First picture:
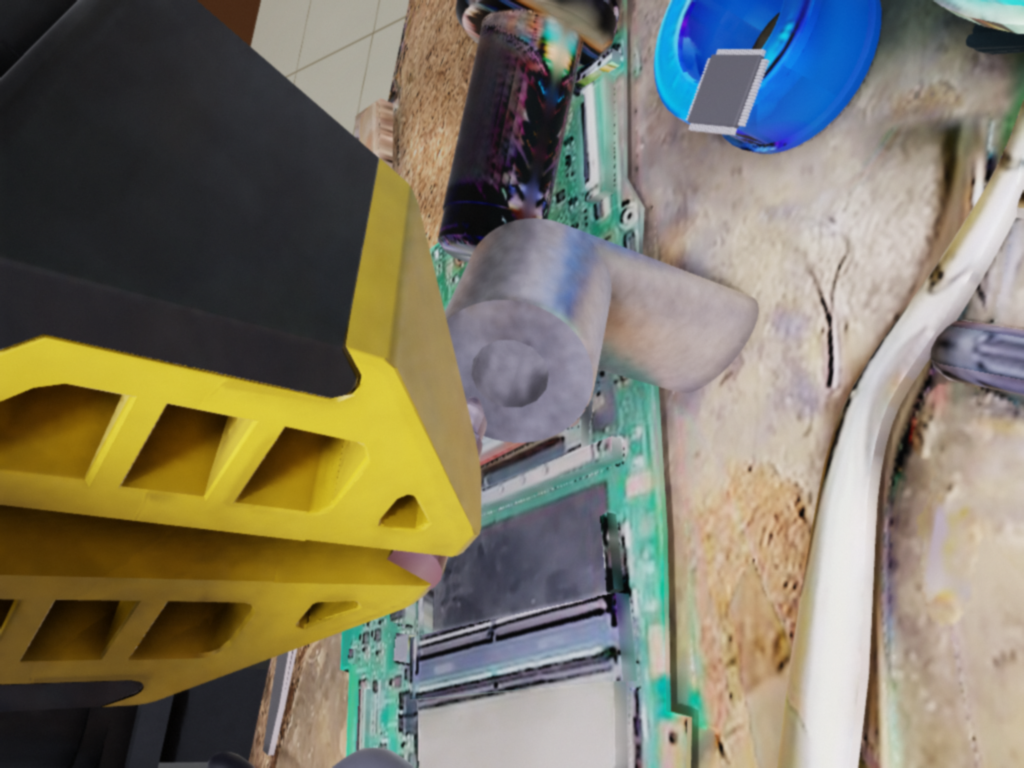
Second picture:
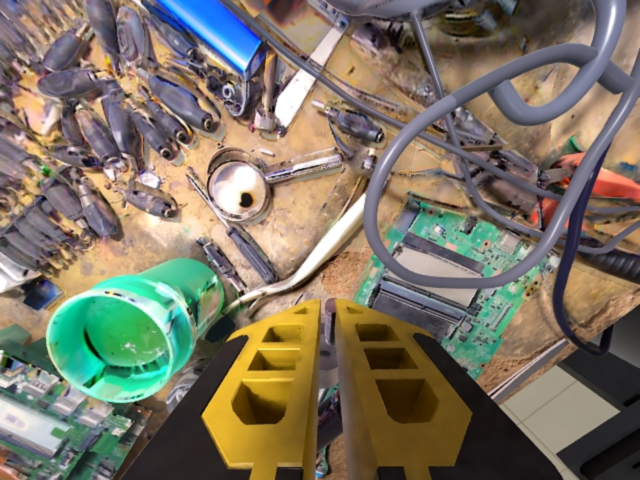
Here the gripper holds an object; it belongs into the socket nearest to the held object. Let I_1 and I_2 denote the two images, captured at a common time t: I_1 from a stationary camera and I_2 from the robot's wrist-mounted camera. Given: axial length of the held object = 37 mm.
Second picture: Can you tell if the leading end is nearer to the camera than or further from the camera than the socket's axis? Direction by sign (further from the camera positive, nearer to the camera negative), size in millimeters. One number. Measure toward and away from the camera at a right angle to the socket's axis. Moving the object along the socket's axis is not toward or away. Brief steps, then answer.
The second picture: leading end at (331, 344), socket at (324, 344)
The first picture: leading end at (473, 402), socket at (509, 374)
Let g be the gap along the axis, d the offset away from the second picture's camera, and s the offset to the right in the second picture
s ≈ 3.4 mm
In the second picture it looks 0.3 mm out along the axis: 0.39 g + 0.92 d - 0.03 s = 0.3
In the first picture it looks 5.5 mm out along the axis: 0.55 g + 0.35 d + 0.76 s = 5.5
Solving: g = 6.9 mm, d = -2.5 mm
Final answer: -2.5
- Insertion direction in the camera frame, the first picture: [0.17, -0.53, 0.83]
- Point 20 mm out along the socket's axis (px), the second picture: (325, 326)
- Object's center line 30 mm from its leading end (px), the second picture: (333, 313)
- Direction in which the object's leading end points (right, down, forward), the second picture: [0.01, 0.74, 0.67]
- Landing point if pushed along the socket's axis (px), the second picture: (330, 350)
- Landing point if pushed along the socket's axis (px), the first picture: (482, 377)
